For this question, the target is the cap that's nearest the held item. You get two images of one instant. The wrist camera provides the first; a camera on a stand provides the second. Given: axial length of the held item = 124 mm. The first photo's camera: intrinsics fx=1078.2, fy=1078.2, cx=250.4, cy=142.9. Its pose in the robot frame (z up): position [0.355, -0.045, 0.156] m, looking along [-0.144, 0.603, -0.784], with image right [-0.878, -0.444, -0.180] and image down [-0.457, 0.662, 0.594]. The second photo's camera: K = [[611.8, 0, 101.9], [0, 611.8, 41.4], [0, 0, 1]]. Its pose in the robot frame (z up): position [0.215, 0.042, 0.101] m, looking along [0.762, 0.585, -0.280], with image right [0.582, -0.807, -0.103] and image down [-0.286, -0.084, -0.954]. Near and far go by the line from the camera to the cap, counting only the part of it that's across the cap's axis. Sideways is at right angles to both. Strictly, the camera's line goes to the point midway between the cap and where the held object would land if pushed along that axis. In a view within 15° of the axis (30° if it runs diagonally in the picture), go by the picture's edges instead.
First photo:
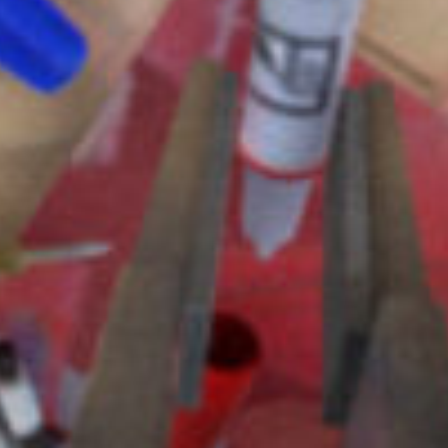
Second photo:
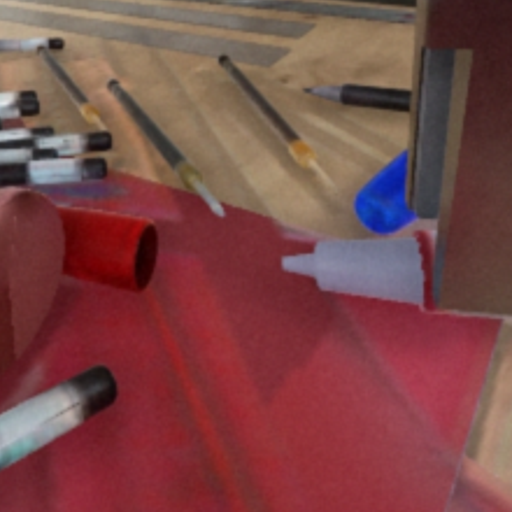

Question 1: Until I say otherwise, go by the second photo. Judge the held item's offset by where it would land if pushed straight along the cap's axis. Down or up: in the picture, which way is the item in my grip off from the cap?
up
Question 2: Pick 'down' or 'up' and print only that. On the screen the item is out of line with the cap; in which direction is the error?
up
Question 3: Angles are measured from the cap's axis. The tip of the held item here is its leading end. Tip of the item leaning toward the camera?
Yes
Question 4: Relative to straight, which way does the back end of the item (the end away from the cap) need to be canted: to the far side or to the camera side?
Camera side
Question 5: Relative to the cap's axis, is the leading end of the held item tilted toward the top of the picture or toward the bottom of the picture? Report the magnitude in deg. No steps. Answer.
Down, 8°
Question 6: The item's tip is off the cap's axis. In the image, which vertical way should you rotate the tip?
Up
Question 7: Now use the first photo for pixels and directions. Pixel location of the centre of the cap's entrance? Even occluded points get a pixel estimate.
(224, 341)
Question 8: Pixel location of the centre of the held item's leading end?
(263, 255)
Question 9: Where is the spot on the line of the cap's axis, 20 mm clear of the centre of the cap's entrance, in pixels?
(252, 272)
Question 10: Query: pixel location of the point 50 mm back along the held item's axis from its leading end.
(310, 18)
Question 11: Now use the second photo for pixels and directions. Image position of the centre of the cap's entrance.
(146, 256)
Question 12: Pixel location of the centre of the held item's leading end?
(282, 263)
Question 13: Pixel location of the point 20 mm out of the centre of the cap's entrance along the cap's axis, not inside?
(235, 274)
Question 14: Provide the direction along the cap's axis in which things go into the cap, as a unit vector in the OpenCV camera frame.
[-0.90, -0.05, 0.43]
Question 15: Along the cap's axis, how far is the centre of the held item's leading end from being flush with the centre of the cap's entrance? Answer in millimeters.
29.7 mm
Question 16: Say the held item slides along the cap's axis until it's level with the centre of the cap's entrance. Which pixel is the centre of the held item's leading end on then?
(144, 236)
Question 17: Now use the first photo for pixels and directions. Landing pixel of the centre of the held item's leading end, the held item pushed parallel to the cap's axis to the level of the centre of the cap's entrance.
(219, 362)
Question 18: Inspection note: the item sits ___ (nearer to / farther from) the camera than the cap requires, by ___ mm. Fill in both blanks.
Nearer to, 5.2 mm
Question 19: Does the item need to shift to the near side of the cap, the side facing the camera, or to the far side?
far
